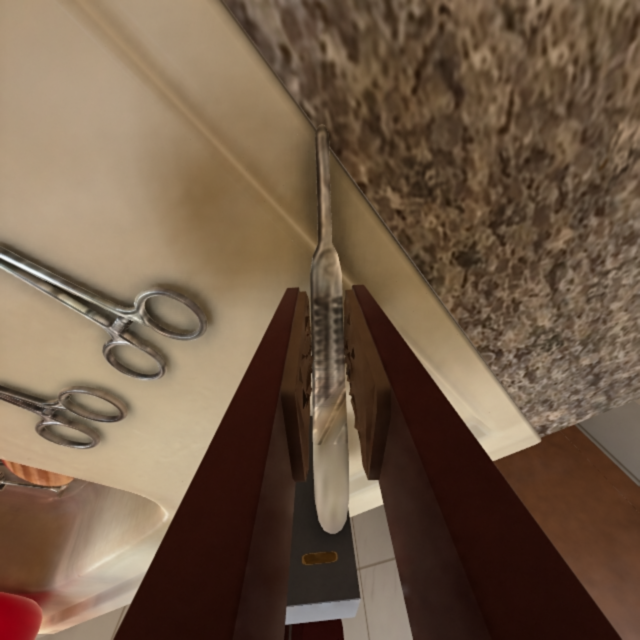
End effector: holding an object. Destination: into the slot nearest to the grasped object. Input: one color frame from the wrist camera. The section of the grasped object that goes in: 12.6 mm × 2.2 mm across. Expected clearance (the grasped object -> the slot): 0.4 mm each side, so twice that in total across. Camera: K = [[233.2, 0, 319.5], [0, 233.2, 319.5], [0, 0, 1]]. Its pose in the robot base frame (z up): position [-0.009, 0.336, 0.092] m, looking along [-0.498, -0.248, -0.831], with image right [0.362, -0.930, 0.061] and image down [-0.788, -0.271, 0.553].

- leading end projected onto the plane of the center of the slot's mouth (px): (333, 546)
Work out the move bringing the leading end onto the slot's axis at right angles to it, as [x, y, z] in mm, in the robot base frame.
[-2.5, 5.6, 3.0]
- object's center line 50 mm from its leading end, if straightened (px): (330, 470)
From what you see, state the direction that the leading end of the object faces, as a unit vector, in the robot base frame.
[-0.87, -0.35, 0.35]
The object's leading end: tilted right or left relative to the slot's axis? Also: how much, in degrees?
left, 1°
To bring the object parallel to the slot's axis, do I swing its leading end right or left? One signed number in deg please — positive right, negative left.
+1
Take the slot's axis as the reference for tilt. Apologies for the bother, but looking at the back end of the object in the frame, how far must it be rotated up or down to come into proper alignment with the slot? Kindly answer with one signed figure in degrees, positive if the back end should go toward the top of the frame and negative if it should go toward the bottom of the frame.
-21°
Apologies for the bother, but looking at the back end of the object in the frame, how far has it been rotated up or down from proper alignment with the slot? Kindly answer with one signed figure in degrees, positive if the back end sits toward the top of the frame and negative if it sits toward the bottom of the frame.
+21°
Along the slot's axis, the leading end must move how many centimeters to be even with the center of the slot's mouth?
Can't tell exactly when looking along the axis: roughly 1 to 2.5 cm. A side view would help.
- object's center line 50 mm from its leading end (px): (330, 416)
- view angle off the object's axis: 35°
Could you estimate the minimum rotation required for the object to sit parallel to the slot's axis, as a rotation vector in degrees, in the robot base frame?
[8, -19, 2]
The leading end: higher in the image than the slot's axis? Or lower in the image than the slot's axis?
higher
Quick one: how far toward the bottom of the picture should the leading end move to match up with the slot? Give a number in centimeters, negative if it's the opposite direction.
+0.3
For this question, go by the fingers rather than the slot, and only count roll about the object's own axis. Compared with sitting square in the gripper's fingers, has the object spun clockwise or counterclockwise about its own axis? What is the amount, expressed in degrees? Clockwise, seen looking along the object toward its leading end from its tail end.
counterclockwise, 1°
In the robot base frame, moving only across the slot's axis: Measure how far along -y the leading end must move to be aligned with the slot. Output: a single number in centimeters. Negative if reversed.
-0.6
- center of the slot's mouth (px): (319, 557)
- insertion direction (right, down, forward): [0.05, 0.83, 0.56]
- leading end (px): (332, 532)
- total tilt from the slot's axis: 21°
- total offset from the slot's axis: 0.7 cm
